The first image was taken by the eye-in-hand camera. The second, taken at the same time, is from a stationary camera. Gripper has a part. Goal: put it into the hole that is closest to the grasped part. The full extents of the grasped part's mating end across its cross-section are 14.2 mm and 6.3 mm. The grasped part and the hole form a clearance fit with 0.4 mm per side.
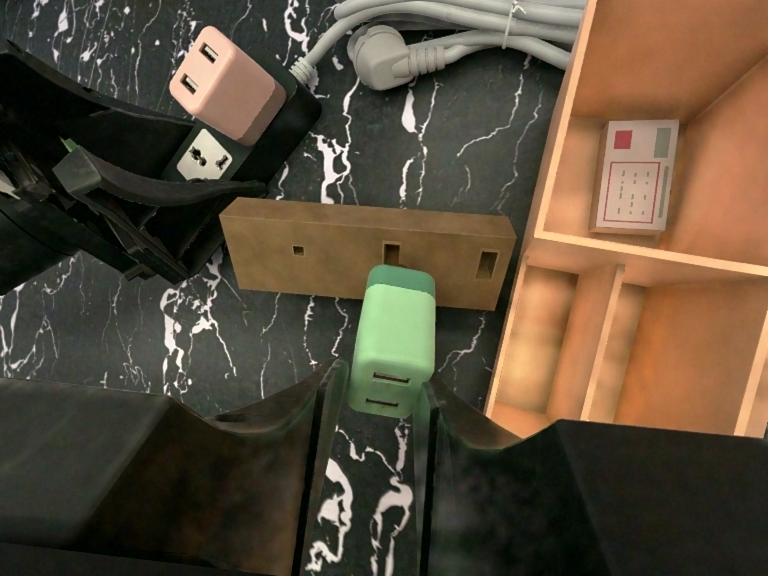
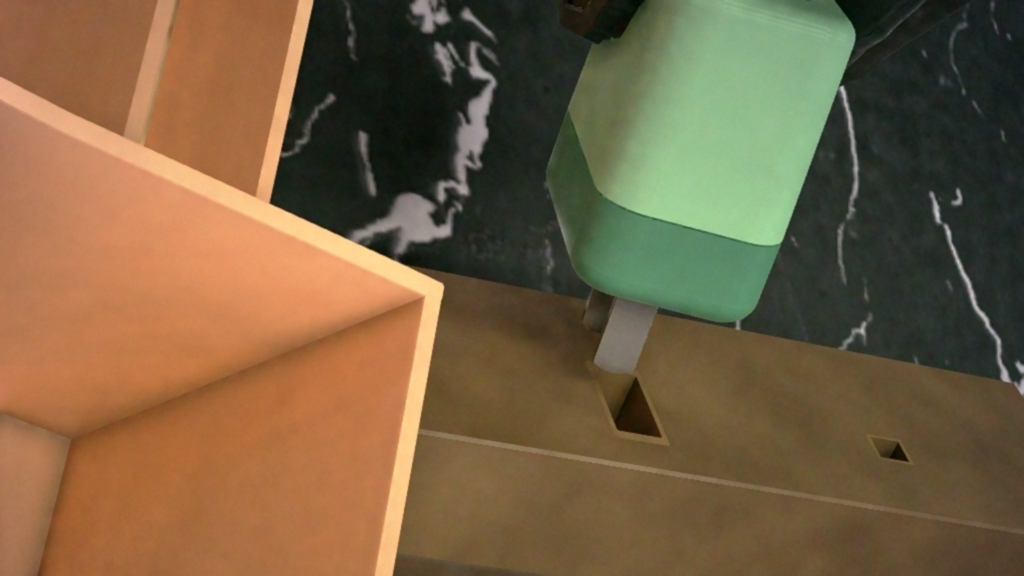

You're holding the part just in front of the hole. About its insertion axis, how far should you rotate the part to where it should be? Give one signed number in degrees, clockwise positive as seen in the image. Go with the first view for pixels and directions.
-9°

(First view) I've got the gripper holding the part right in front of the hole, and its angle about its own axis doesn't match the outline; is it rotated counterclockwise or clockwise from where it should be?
It's rotated 9° clockwise from where it should be.

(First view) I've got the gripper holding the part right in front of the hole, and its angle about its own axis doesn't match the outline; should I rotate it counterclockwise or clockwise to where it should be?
Rotate it 9° counterclockwise.

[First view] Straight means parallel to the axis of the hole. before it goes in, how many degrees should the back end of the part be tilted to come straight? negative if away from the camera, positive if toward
+7°

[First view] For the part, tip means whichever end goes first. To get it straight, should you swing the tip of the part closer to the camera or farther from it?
farther

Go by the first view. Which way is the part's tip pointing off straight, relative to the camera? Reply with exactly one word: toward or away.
toward

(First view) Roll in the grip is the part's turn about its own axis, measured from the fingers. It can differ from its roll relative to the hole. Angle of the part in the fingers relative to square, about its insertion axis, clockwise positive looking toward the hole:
+9°

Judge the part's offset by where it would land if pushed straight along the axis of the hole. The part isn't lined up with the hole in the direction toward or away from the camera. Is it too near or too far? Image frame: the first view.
Too far

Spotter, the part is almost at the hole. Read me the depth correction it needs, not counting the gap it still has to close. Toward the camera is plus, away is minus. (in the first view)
+6.2 mm

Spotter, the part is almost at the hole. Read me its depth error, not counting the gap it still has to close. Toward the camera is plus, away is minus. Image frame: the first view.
-6.2 mm

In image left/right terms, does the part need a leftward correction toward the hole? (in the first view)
Yes
